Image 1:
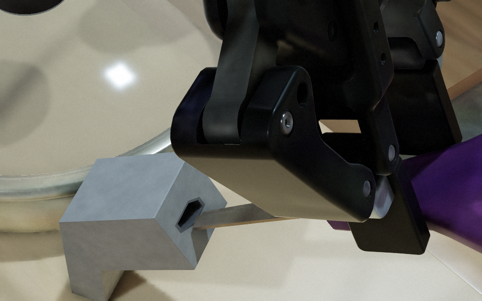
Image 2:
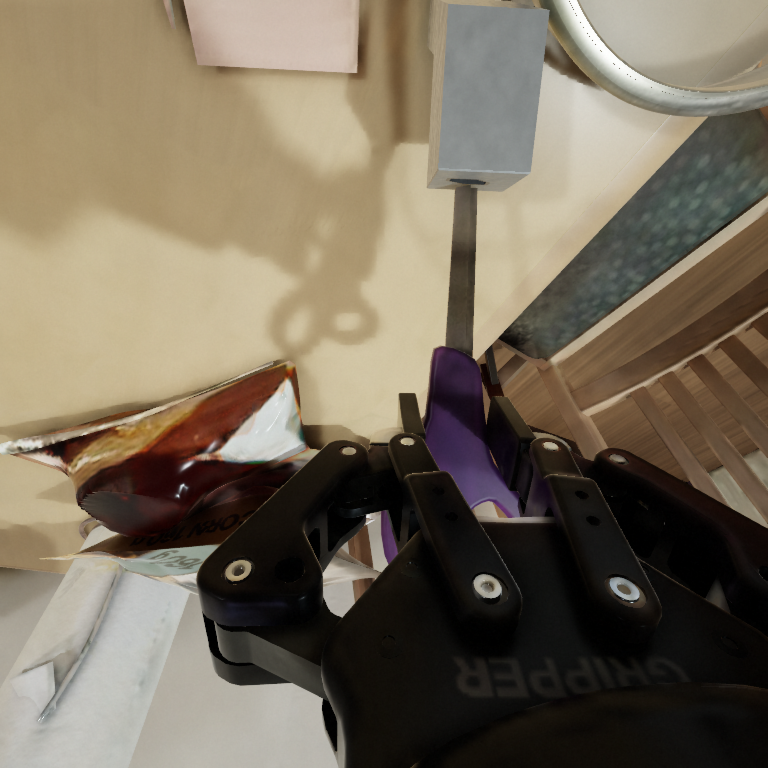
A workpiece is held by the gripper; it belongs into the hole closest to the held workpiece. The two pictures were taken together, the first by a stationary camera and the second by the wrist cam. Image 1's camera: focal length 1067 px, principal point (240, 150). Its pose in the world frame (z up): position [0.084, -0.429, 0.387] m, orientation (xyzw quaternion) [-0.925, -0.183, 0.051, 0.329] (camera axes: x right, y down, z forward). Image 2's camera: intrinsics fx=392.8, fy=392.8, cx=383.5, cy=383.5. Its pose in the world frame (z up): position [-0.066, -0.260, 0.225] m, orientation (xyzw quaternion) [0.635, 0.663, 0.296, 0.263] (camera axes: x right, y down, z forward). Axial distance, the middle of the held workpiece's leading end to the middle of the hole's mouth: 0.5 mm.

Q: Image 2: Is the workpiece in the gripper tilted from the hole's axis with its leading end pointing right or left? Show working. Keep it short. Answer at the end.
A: Leading end at (466, 185)
50 mm back along its center line: (461, 313)
If it were straight, that would be at (456, 312)
The difference has a component of 5.3 px right
At about 2.39 px/mm, that's 5.3 / 2.39 = 2.2 mm
Its back end leans asin(2.2 / 50) = 3° that way, so its leading end points left
=> Left
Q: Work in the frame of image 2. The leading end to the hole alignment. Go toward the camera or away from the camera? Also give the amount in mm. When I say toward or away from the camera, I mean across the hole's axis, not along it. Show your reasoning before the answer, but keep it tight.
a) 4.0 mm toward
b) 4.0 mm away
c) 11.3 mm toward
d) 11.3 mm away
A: Image 2: leading end at (466, 185), hole at (467, 181)
Image 1: leading end at (197, 221), hole at (190, 215)
Let g be the gap along the axis, d the offset away from image 2's camera, and s the offset to the right in image 2
s ≈ -0.5 mm
In image 2 it looks 1.4 mm out along the axis: 0.98 g + 0.22 d = 1.4
In image 1 it looks 2.4 mm across the axis (down is positive): 0.49 d - 0.87 s = 2.4
Solving: g = 0.5 mm, d = 4.0 mm
=> a
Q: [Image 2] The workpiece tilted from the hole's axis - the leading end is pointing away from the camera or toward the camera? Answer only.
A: Away
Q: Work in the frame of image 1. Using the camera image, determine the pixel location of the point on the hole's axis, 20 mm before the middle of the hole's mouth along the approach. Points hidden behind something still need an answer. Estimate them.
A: (233, 213)
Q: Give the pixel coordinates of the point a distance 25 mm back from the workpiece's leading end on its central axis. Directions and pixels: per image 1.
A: (248, 213)
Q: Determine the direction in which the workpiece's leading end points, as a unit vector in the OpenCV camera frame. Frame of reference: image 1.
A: [-0.76, 0.15, 0.63]
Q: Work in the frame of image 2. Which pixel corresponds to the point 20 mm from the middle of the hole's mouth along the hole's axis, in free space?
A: (463, 236)
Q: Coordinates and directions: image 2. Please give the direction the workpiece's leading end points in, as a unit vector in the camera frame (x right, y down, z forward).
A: [0.00, -0.99, -0.16]
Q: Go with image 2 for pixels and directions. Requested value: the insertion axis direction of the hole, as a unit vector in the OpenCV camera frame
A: [0.03, -0.97, -0.26]
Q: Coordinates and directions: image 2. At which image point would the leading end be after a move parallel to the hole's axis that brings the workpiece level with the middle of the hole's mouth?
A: (466, 184)
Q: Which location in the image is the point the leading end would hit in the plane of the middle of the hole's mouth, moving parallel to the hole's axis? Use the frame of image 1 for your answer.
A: (196, 221)
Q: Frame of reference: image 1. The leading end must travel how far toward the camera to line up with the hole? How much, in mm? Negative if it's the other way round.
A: 3.2
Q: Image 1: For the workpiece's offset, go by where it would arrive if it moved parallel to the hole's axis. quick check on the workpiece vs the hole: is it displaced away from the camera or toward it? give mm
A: away from the camera, 3.2 mm
